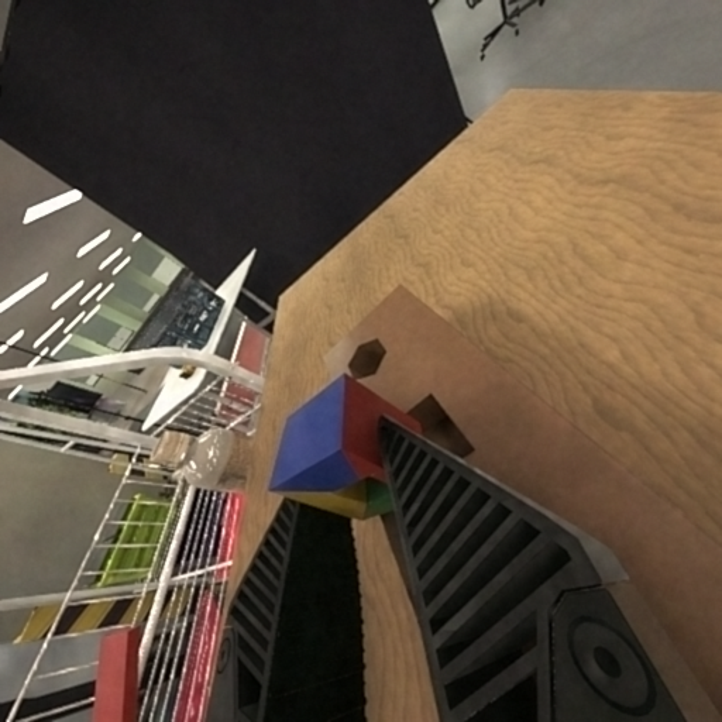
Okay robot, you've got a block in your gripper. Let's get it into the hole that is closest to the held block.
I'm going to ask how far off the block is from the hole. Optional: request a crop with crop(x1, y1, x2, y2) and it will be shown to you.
crop(230, 300, 570, 640)
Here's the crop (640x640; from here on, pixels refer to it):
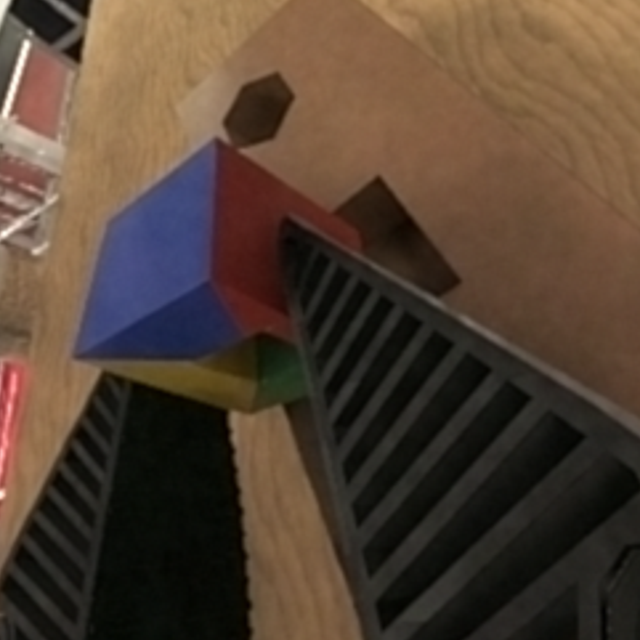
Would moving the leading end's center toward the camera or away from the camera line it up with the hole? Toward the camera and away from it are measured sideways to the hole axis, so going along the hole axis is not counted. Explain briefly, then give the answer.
Leading end at [305, 321], hole at [350, 272]
Gap along the axis ≈ 4.7 mm
Pushed straight in, it lands at [318, 325]
Its miss has a component of 12.8 px away from the camera
Scale that way ≈ 4.71 px/mm
Offset = 12.8 / 4.71 = 2.7 mm
Final answer: Toward
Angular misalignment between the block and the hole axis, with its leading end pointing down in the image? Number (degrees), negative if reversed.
3
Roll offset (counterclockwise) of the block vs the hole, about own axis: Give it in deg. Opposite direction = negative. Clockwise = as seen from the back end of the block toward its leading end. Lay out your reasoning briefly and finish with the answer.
Across its leading end, its midline runs from [298, 262] to [313, 393]
Matched to the hole, that would run from [288, 270] to [327, 385]
So it's rolled about 15° clockwise
Final answer: -15
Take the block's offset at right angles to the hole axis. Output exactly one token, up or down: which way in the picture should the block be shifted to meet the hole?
up
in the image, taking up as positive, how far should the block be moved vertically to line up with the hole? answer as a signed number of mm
+11.3 mm
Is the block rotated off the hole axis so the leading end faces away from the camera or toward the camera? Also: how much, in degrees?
Toward, 12°
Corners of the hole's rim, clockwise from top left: [265, 265], [379, 173], [463, 281], [316, 385]
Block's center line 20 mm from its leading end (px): [225, 282]
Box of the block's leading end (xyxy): [247, 230, 390, 416]
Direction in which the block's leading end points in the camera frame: [0.71, 0.53, 0.46]
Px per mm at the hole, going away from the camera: 4.7
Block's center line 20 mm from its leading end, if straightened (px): [237, 297]
